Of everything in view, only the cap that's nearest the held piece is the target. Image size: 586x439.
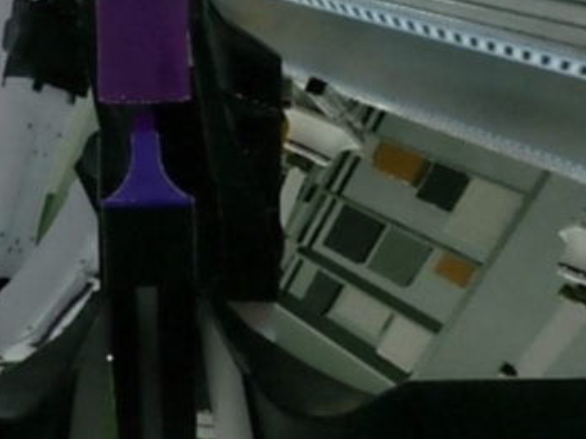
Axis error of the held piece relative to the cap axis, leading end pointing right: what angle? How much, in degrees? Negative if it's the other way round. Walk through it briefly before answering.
Leading end at (144, 110)
50 mm back along its center line: (150, 278)
If it were straight, that would be at (147, 276)
The difference has a component of 2.8 px right
At about 3.32 px/mm, that's 2.8 / 3.32 = 0.8 mm
Its back end leans asin(0.8 / 50) = 1° that way, so its leading end points left
So: -1

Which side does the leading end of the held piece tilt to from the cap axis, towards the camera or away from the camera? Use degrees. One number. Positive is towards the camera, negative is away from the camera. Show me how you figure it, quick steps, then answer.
Leading end at (144, 110)
50 mm back along its center line: (150, 278)
If it were straight, that would be at (147, 276)
The difference has a component of 2.1 px towards the camera
At about 0.81 px/mm, that's 2.1 / 0.81 = 2.6 mm
Its back end leans asin(2.6 / 50) = 3° that way, so its leading end points away from the camera
So: -3
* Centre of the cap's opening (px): (144, 99)
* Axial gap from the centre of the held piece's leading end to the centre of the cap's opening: 3.3 mm
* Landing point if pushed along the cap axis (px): (144, 99)
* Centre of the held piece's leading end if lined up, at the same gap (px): (144, 110)
